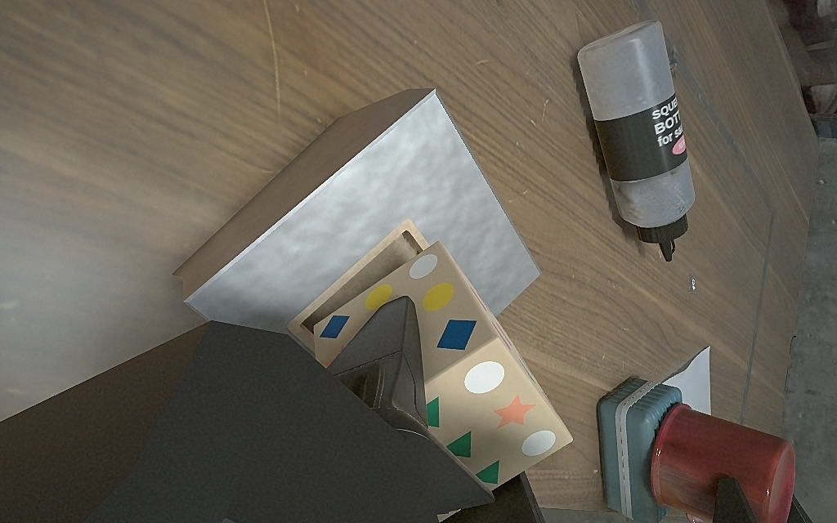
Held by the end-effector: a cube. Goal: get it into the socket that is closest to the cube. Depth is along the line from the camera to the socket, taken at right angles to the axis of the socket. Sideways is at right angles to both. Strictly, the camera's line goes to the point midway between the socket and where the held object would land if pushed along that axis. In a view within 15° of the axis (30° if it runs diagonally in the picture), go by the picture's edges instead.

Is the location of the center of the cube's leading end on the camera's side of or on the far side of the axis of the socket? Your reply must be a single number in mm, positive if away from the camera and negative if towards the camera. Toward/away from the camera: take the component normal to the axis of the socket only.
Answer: -4.3

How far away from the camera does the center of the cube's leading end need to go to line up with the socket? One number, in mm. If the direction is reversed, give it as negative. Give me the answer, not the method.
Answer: 4.3

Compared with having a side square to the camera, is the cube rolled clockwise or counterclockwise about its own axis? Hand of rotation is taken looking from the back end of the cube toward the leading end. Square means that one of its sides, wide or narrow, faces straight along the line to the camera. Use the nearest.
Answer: counterclockwise

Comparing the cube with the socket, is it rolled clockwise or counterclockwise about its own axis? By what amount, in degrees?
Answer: 0°

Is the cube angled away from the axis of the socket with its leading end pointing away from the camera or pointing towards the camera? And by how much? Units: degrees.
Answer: 0°

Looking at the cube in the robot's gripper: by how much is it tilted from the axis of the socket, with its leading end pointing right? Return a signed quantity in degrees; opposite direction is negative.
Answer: 15

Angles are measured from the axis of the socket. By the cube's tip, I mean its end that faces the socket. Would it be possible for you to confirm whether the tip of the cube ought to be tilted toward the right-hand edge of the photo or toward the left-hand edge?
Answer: It ought to be tilted toward the left-hand edge.
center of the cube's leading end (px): [415, 328]
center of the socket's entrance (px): [393, 320]
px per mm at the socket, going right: 2.3
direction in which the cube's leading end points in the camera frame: [-0.23, -0.48, 0.84]

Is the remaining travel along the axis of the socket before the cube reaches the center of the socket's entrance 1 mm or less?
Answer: no
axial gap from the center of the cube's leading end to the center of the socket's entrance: 20.9 mm
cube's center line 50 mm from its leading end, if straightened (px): [486, 399]
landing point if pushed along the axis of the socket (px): [394, 308]
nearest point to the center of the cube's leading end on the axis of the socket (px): [413, 342]
